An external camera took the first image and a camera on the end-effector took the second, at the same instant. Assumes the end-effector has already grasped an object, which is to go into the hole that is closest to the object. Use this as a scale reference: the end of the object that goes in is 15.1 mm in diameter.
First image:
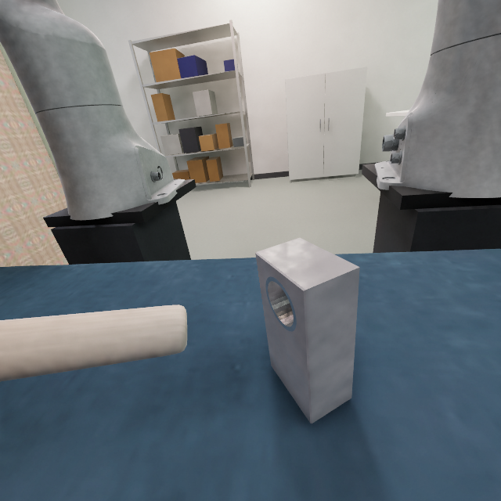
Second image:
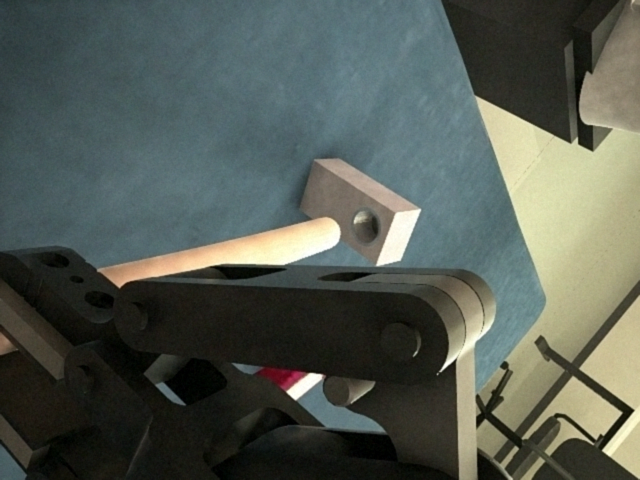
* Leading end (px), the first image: (186, 327)
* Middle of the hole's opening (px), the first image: (279, 303)
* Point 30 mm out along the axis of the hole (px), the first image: (198, 338)
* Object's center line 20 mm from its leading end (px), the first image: (115, 334)
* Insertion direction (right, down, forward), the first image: [0.90, -0.29, 0.33]
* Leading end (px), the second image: (328, 232)
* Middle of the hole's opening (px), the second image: (365, 226)
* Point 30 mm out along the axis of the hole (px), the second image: (325, 233)
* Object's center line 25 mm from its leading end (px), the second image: (302, 238)
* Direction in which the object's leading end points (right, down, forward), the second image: [0.47, -0.13, 0.87]
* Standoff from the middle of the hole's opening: 32.3 mm
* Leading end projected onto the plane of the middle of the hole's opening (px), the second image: (372, 224)
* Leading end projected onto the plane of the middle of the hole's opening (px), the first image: (274, 292)

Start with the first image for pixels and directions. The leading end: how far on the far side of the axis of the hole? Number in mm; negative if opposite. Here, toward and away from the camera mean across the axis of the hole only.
0.2

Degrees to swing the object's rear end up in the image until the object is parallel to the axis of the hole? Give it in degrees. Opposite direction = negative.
-16
